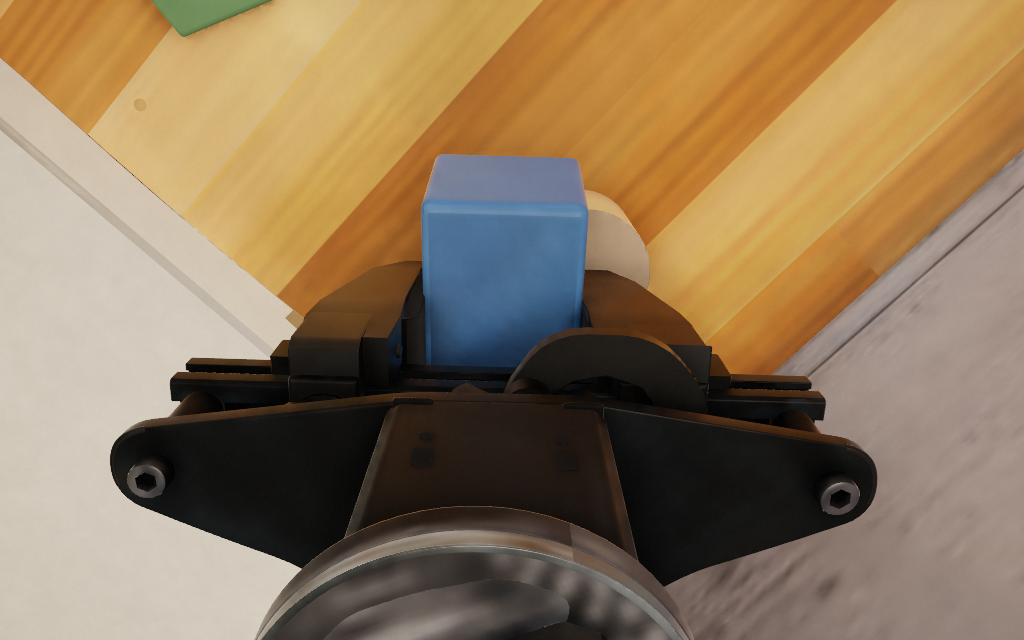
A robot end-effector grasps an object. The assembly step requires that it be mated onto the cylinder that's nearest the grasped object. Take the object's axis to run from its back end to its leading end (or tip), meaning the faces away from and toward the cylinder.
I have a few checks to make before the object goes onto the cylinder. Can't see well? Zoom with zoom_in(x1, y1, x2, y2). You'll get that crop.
zoom_in(180, 0, 690, 510)
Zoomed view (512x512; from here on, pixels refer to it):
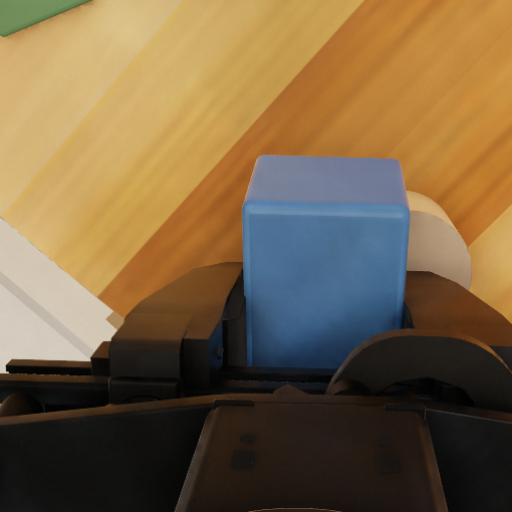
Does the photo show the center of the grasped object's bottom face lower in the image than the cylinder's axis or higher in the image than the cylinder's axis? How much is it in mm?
lower, 2.6 mm
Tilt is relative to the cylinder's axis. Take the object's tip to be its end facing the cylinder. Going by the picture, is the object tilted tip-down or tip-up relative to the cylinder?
tip-up
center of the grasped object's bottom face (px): [325, 292]
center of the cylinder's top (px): [407, 274]
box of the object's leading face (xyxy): [256, 152, 401, 413]
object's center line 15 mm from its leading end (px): [324, 324]
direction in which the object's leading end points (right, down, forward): [0.01, -0.45, 0.89]
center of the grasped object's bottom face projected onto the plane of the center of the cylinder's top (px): [326, 286]
